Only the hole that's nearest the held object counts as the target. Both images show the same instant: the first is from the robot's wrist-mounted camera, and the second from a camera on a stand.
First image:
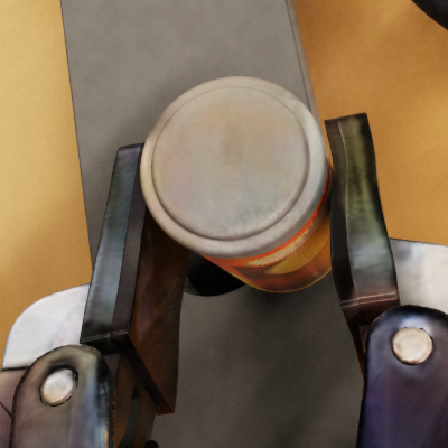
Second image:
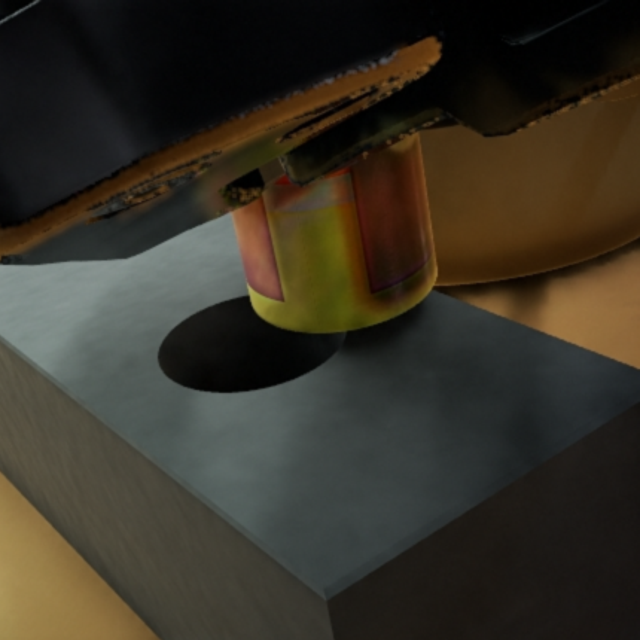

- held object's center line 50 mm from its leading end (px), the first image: (229,160)
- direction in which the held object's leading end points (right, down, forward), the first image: [0.12, 0.31, 0.94]

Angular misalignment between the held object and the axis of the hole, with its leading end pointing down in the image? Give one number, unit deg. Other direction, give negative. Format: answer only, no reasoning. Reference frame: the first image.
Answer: 1

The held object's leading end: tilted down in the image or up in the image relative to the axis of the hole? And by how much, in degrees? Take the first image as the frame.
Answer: down, 1°
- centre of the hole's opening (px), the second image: (250,339)
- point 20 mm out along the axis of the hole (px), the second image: (224,216)

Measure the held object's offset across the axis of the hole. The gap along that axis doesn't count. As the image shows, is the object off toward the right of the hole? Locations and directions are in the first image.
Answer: Yes

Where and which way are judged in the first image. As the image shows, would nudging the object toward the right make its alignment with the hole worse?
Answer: Yes
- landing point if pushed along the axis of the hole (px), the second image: (345,303)
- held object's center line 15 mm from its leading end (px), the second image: (326,196)

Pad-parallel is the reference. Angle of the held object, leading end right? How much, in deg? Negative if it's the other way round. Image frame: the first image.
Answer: 0
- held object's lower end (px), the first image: (282,226)
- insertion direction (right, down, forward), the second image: [0.25, 0.86, 0.45]
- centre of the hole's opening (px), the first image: (210,228)
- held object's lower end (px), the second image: (342,288)
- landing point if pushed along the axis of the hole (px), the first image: (284,228)

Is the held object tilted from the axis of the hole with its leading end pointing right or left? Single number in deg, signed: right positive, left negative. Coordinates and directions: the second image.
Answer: 1
